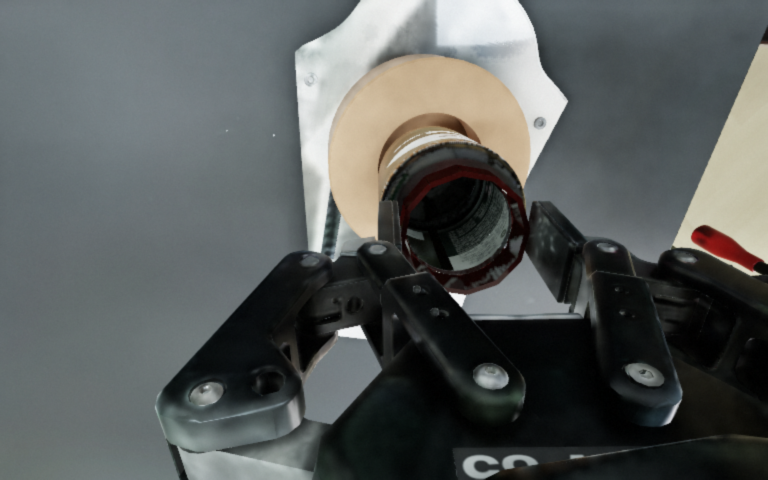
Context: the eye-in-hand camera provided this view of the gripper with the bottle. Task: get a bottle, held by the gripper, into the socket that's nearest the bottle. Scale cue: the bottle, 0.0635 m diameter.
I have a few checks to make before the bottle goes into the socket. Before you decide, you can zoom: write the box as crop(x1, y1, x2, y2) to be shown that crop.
crop(270, 100, 580, 410)
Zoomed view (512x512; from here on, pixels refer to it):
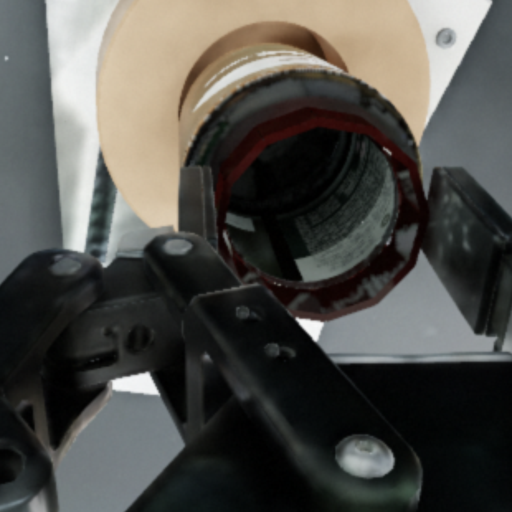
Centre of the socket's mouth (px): (267, 112)
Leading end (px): (263, 129)
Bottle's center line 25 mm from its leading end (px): (272, 143)
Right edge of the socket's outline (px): (353, 109)
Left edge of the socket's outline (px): (178, 115)
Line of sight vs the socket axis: 20.6 deg
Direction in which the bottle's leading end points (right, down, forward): [-0.02, -0.32, 0.95]
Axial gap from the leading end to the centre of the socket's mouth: 6 mm
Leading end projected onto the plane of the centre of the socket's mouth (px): (260, 124)
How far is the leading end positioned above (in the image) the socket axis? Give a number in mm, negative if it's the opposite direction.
-5
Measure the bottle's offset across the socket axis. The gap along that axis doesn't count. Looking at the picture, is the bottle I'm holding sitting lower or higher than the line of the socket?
lower
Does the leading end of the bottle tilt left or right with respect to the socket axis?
Right
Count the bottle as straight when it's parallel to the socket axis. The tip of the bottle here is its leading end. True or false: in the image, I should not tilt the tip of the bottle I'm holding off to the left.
False
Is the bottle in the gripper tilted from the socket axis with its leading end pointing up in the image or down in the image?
Down
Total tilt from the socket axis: 8.7 deg
